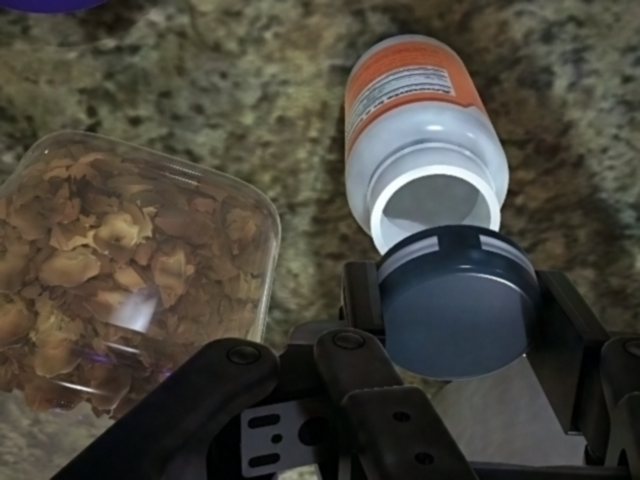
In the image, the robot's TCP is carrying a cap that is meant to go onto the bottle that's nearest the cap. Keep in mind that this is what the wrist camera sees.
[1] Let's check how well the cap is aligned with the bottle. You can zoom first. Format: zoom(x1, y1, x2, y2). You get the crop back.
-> zoom(240, 90, 560, 410)
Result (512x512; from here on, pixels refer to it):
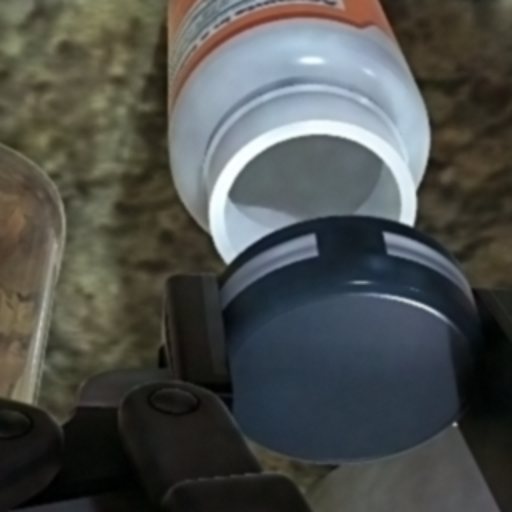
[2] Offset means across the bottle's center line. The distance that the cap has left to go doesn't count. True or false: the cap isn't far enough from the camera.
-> True
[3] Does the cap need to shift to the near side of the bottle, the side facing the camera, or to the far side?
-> far
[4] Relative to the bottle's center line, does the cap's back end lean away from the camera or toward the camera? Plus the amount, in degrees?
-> away, 9°
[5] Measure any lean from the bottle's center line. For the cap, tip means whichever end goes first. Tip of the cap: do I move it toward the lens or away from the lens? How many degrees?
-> Away from the lens, 9°
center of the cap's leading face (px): (337, 313)
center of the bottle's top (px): (312, 213)
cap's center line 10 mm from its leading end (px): (344, 362)
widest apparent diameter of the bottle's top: 208 px
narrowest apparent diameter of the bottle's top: 176 px
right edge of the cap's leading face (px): (469, 290)
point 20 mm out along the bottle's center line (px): (325, 276)
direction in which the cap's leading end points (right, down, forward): [0.03, -0.66, 0.75]
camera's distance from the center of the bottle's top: 20.3 cm
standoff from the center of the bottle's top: 33.9 mm
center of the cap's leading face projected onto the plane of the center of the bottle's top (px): (312, 200)
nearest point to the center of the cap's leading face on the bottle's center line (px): (336, 326)
